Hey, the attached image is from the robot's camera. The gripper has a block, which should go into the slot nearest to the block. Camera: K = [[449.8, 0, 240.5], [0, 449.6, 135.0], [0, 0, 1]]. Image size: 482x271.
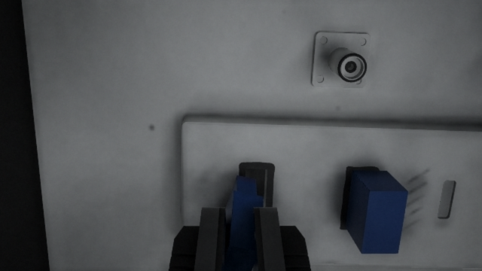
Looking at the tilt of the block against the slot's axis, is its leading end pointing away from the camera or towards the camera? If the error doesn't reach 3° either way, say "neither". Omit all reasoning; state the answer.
towards

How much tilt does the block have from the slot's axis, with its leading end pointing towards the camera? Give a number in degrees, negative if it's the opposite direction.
14

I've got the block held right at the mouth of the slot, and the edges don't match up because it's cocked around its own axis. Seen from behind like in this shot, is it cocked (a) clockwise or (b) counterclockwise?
a

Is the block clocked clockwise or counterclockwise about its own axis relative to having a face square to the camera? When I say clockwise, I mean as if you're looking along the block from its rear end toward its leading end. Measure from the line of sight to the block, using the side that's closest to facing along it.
clockwise

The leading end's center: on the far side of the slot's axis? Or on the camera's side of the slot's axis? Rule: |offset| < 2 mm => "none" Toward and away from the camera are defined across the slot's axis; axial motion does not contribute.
none
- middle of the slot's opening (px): [255, 195]
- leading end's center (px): [238, 199]
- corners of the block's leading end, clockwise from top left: [236, 175], [255, 179], [240, 221], [222, 217]
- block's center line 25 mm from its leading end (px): [239, 256]
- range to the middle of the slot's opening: 15.2 cm
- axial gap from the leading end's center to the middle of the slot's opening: 3 mm
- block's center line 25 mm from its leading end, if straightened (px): [238, 238]
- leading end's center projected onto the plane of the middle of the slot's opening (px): [238, 195]
